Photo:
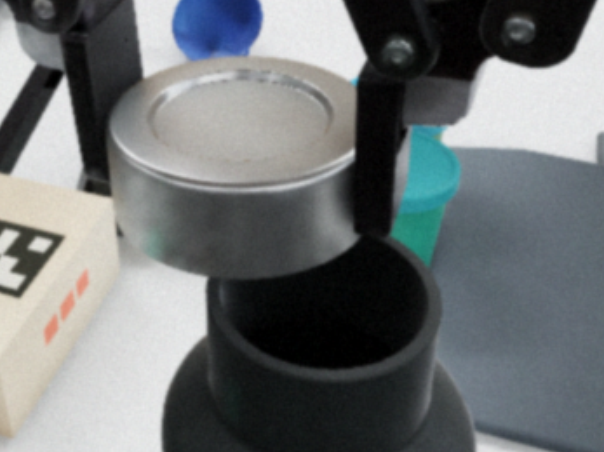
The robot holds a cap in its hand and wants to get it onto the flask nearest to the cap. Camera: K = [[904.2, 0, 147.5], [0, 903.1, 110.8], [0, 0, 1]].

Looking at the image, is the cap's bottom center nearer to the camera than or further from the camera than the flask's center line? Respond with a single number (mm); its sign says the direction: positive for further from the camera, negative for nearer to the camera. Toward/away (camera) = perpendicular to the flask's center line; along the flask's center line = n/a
15.7
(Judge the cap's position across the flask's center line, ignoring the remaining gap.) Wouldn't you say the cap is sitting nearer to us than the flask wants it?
No
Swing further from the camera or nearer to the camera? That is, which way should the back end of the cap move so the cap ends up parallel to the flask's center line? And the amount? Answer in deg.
Nearer, 4°
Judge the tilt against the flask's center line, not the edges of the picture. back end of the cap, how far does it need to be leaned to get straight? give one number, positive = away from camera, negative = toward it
-4°
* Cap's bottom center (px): (241, 198)
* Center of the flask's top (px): (321, 289)
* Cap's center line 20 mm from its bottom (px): (239, 119)
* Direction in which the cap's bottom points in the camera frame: [0.07, 0.87, 0.48]
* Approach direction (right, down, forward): [0.06, 0.84, 0.53]
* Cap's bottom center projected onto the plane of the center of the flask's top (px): (242, 237)
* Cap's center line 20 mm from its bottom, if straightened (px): (240, 122)
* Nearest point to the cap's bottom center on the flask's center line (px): (324, 249)
